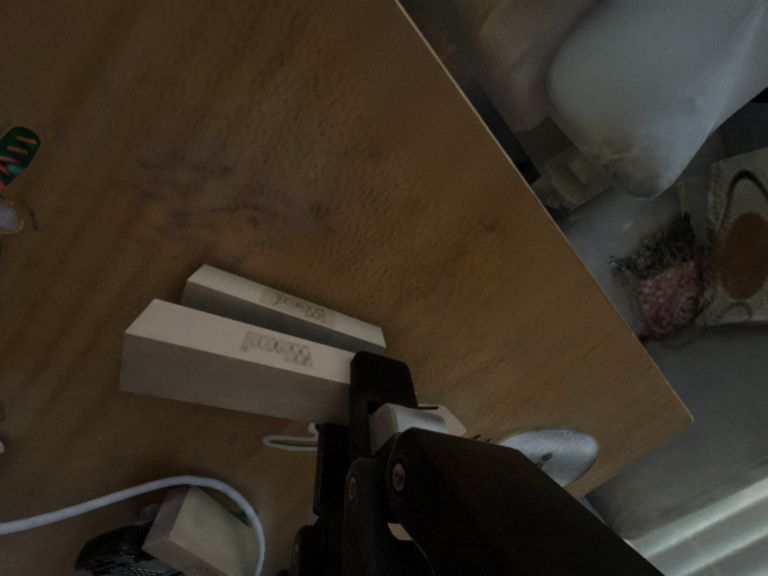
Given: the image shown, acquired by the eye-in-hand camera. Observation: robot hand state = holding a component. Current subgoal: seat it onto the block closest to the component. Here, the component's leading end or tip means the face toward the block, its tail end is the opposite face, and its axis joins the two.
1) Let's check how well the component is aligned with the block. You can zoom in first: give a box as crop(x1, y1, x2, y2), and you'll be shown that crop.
crop(0, 60, 430, 490)
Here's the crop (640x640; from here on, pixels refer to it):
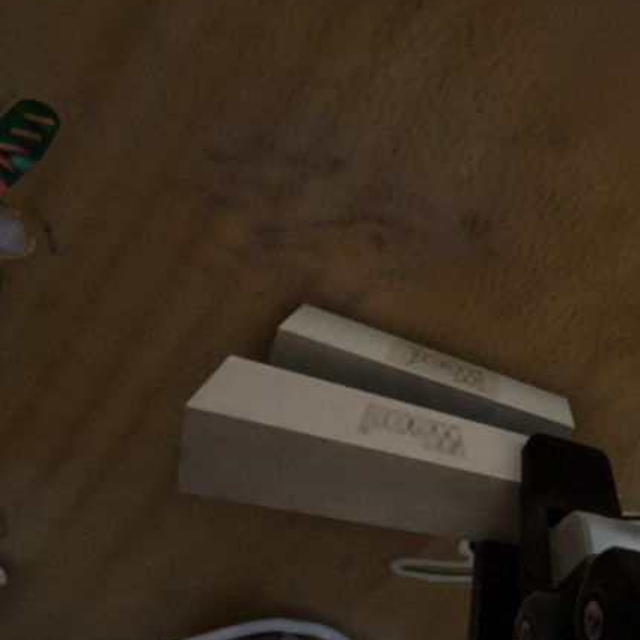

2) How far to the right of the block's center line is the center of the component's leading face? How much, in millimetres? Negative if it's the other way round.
-3

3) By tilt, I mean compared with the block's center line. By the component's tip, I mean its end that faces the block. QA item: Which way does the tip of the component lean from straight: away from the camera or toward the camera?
The tip leans 8° toward the camera.

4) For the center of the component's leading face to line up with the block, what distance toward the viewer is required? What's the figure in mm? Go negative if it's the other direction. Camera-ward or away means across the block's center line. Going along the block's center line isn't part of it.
1

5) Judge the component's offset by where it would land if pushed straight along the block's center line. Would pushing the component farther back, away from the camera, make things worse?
Yes
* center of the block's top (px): (426, 420)
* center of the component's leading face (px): (405, 441)
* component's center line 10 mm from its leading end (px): (397, 475)
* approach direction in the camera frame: [-0.16, -0.43, 0.89]
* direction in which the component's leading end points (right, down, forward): [-0.12, -0.56, 0.82]
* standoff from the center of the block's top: 7 mm
